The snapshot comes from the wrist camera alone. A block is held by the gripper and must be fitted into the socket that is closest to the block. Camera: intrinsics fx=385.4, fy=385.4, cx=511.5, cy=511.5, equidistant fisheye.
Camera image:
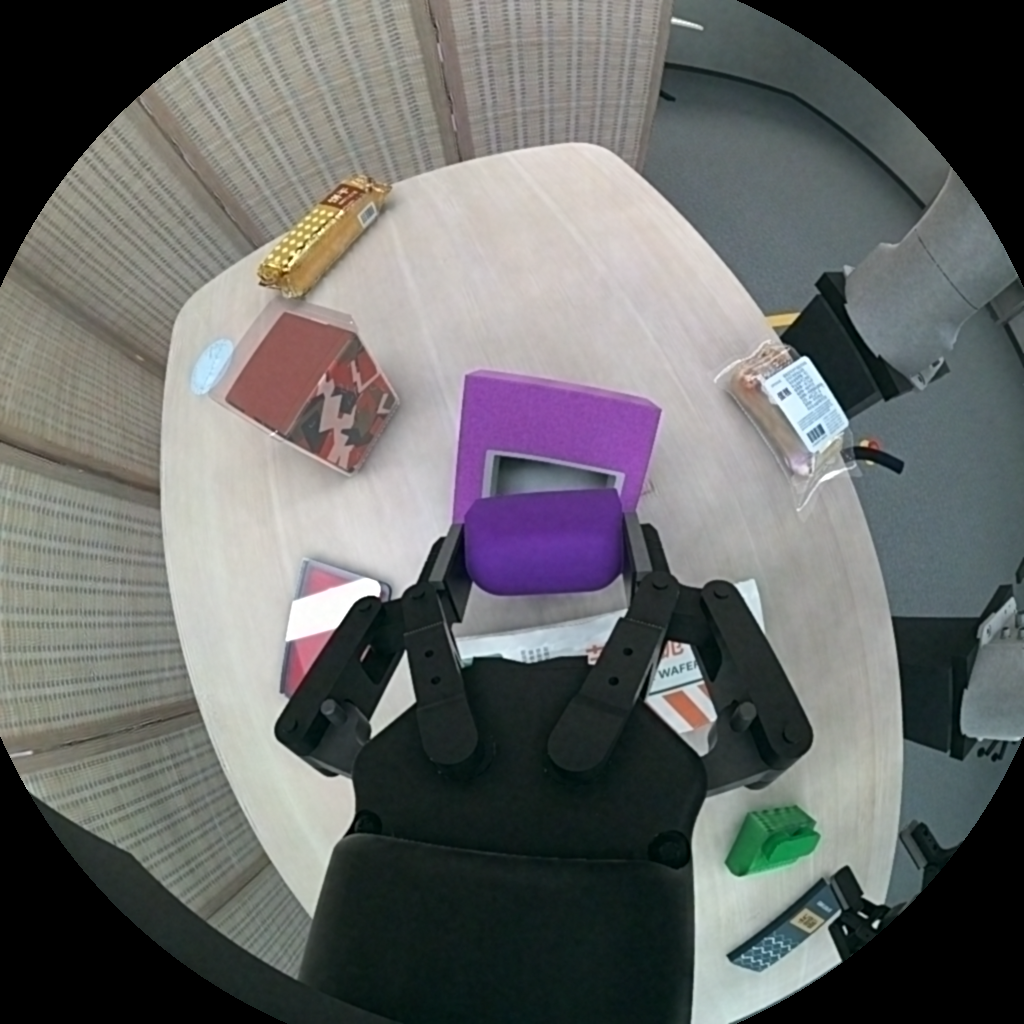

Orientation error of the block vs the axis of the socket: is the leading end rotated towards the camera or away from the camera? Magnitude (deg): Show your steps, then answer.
Leading end at [548, 523]
30 mm back along its center line: [543, 556]
If it were straight, that would be at [544, 559]
The difference has a component of 2.8 px towards the camera
At about 2.25 px/mm, that's 2.8 / 2.25 = 1.2 mm
Its tail end leans asin(1.2 / 30) = 2° that way, so its leading end points away from the camera
Final answer: away, 2°

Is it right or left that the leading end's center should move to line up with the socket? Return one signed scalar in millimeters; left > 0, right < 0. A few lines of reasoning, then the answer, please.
Leading end at [548, 523], socket at [550, 493]
Gap along the axis ≈ 36.8 mm
Pushed straight in, it lands at [551, 492]
Its miss has a component of 0.5 px right
Scale that way ≈ 1.88 px/mm
Offset = 0.5 / 1.88 = 0.3 mm
Final answer: 0.3

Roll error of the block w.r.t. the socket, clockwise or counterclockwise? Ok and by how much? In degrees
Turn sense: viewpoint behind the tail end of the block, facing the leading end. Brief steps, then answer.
Across its leading end, its midline runs from [480, 527] to [618, 519]
Matched to the socket, that would run from [479, 511] to [616, 536]
So it's rolled about 15° counterclockwise
Final answer: counterclockwise, 15°
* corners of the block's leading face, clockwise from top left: [474, 496], [617, 485], [618, 550], [485, 557]
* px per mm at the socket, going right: 1.9
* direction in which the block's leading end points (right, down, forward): [0.14, -0.38, 0.91]
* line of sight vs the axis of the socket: 22°
